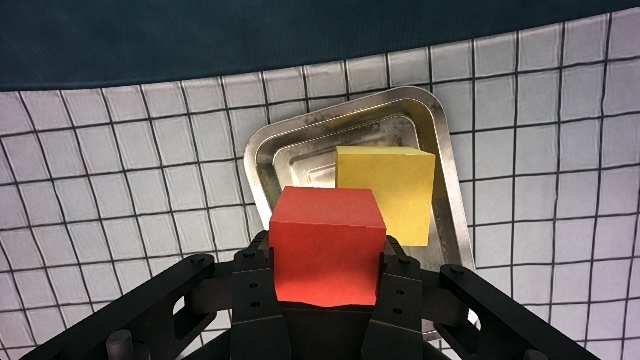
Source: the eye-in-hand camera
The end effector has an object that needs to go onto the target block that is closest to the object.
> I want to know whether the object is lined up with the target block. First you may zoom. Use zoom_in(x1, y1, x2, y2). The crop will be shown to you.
zoom_in(140, 50, 450, 360)
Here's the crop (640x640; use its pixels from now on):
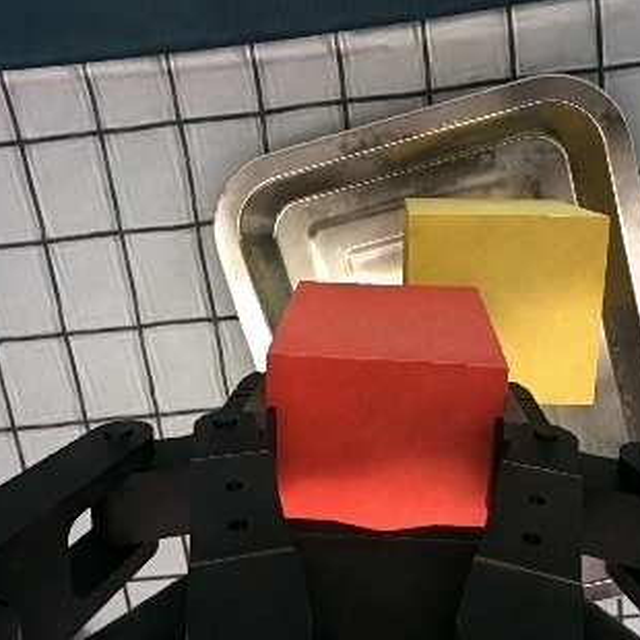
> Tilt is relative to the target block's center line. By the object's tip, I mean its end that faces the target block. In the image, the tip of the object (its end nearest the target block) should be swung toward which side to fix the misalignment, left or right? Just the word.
left
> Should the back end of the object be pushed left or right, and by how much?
Right, 2°
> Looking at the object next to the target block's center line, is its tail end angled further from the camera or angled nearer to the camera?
Further
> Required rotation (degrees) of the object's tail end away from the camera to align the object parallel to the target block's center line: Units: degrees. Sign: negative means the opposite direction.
-6
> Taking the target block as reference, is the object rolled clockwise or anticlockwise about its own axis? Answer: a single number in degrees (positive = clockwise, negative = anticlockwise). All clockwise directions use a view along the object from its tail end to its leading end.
1
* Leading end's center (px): (385, 361)
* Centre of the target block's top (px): (503, 312)
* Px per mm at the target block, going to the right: 2.9
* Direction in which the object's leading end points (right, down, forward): [0.03, -0.31, 0.95]
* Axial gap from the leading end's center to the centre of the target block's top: 37.0 mm
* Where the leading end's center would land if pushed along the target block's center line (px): (386, 324)
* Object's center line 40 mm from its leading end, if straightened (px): (383, 424)
